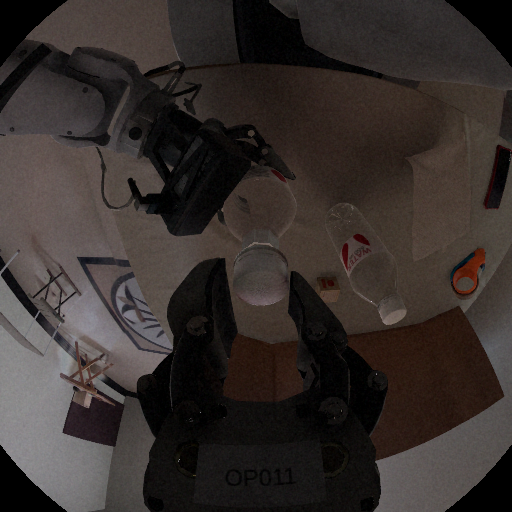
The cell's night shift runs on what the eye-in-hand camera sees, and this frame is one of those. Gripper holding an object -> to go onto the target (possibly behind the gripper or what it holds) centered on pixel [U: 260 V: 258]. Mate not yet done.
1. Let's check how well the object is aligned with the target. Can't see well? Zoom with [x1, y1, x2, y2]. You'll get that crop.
[210, 210, 310, 310]
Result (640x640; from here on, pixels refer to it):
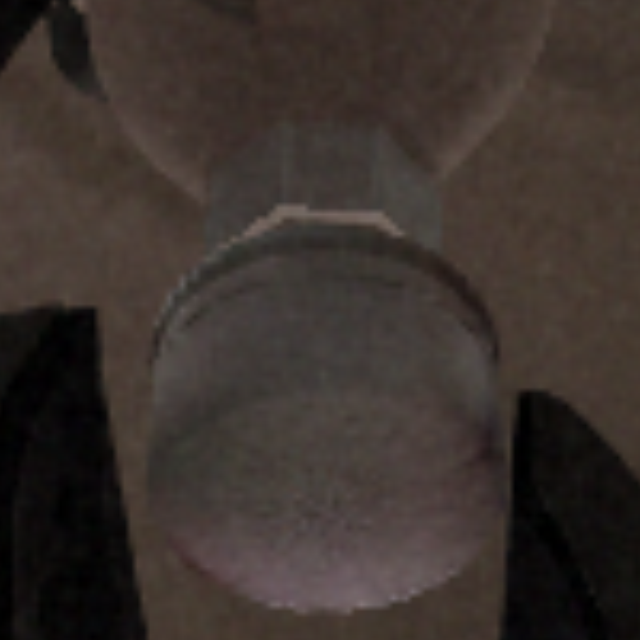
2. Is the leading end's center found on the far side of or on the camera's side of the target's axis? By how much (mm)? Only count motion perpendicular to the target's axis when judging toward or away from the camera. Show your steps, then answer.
Leading end at [324, 360], target at [321, 307]
Gap along the axis ≈ 13.9 mm
Pushed straight on, it lands at [324, 271]
Its miss has a component of 36.3 px towards the camera
Scale that way ≈ 7.38 px/mm
Offset = 36.3 / 7.38 = 4.9 mm
=> camera's side, 4.9 mm
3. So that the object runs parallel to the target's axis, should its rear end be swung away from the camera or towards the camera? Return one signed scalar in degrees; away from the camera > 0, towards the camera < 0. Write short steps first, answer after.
If it were straight, the object would be seen about 42° from end-on
It's seen about 44° from end-on
Its rear end leans 44 - 42 = 2° away from the camera, so its leading end points towards the camera
=> -2
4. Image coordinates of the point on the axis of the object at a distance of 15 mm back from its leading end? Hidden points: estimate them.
[325, 477]
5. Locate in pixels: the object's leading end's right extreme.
[497, 359]
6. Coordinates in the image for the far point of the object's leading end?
[324, 475]
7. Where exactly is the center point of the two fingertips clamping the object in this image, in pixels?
[325, 415]
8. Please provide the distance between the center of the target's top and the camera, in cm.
14.9 cm
